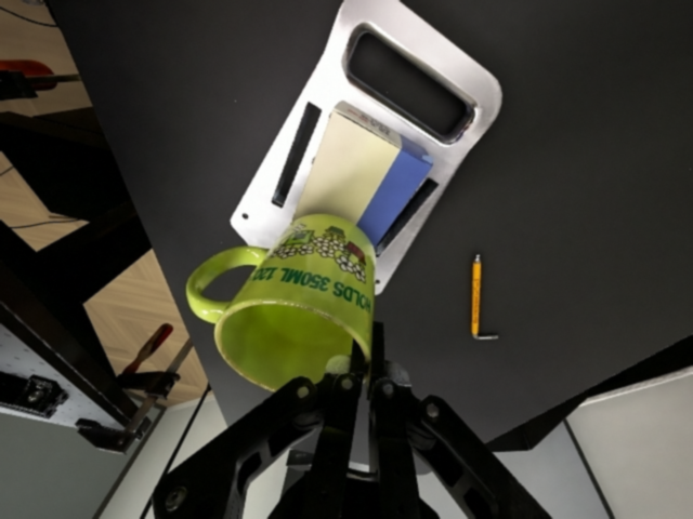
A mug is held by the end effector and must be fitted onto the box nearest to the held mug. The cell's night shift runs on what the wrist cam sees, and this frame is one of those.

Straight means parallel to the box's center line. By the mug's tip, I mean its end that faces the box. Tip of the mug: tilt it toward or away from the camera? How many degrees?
Toward, 4°
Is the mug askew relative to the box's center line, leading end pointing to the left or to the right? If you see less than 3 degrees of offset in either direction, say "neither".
neither
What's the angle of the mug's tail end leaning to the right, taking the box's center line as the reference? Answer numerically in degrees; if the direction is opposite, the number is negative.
-1
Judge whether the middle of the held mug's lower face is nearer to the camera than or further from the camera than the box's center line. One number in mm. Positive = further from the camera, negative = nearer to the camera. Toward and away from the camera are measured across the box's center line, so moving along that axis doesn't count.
1.2
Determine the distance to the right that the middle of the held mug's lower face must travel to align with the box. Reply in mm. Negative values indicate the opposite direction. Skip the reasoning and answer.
-3.2
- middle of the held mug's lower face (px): (326, 258)
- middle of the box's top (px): (325, 250)
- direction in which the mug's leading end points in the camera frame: [0.13, -0.56, 0.82]
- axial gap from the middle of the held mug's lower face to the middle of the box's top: 8.3 mm
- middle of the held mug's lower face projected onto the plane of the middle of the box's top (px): (328, 252)
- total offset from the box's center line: 3.4 mm
